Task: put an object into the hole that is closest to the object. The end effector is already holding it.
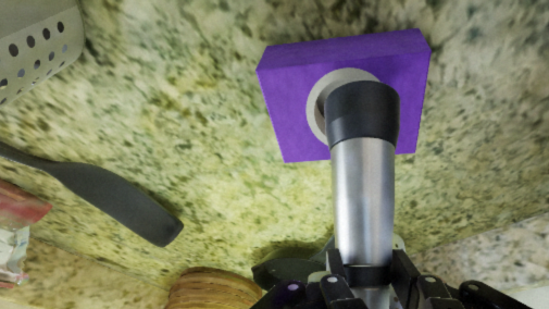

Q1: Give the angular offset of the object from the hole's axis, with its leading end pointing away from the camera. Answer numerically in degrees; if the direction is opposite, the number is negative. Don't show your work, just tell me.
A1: -32

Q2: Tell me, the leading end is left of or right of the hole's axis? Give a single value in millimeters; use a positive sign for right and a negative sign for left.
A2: 10.8

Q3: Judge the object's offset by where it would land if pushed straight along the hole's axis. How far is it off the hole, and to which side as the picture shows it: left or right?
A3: 10.8 mm to the right

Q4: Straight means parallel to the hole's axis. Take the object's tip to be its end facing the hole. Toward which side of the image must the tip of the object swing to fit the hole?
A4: Left

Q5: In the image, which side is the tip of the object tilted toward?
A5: Right

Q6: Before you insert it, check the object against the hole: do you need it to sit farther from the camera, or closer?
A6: Farther

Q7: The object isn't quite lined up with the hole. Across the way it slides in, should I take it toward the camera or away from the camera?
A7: away

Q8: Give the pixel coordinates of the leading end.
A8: (361, 104)

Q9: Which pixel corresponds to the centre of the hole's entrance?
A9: (347, 114)

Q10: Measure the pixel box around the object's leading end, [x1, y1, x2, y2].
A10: [324, 78, 400, 123]

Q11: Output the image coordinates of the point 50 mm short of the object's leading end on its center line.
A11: (362, 175)

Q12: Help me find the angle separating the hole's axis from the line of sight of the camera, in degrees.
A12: 28°

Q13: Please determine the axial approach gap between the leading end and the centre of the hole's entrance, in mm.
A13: 29.5 mm

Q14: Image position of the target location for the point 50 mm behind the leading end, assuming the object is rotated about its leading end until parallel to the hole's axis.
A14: (365, 147)

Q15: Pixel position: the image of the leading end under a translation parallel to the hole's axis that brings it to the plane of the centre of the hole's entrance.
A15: (360, 85)
